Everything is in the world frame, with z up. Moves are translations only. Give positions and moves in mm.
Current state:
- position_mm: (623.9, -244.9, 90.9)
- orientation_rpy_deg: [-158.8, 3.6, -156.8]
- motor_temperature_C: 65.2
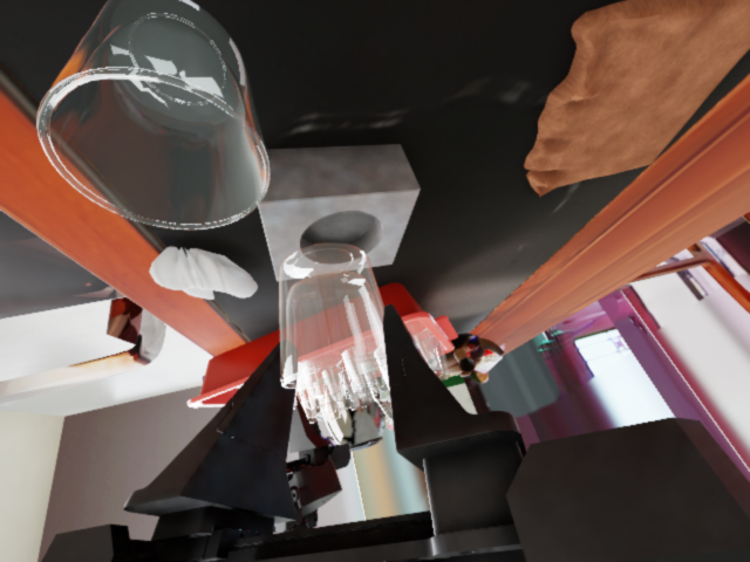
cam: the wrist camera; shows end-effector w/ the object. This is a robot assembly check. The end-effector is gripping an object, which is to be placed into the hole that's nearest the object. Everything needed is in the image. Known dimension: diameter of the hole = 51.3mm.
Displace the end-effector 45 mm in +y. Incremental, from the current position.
(0.0, 45.0, 0.0)
